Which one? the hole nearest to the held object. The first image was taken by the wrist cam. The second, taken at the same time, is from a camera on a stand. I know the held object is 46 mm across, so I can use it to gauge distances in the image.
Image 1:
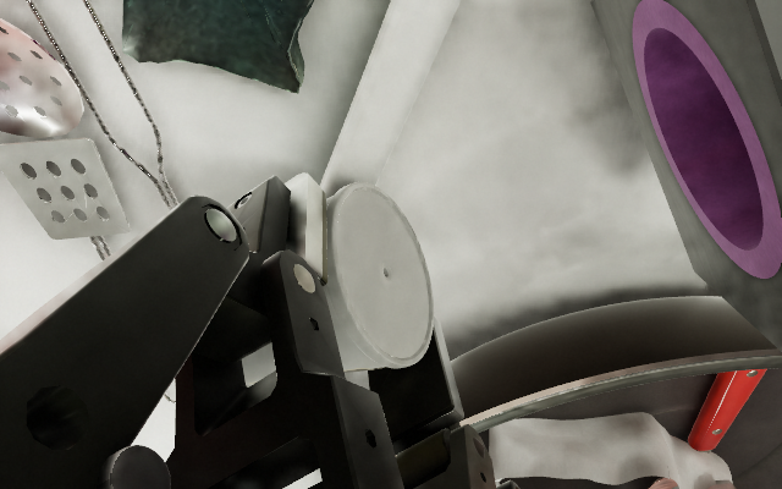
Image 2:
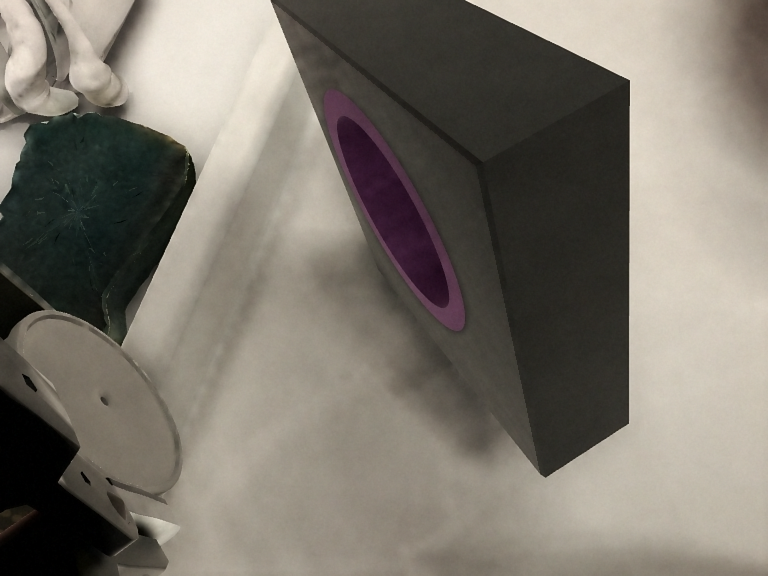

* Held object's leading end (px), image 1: (390, 271)
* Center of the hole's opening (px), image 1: (696, 141)
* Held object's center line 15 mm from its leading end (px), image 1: (340, 286)
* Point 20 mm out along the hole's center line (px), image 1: (597, 182)
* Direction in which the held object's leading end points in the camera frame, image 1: [0.85, -0.28, -0.45]
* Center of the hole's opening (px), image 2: (390, 215)
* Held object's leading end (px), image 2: (109, 397)
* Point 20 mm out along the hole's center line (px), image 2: (311, 259)
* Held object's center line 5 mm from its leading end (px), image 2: (90, 411)
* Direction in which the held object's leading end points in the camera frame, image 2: [0.80, -0.59, -0.03]
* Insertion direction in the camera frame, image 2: [0.86, -0.49, 0.14]
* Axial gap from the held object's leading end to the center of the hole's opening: 71 mm
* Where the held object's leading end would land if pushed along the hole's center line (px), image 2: (399, 233)
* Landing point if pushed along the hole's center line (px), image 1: (690, 145)
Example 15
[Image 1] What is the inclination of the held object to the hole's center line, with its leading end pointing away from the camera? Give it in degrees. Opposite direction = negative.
-10.8
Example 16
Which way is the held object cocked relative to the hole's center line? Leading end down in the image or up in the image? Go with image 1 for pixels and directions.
Down
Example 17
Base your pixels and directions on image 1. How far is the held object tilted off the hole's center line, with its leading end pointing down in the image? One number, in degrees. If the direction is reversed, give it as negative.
5.0
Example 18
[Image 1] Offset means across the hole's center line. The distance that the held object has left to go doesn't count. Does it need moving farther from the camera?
No.
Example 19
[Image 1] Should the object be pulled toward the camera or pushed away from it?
pulled
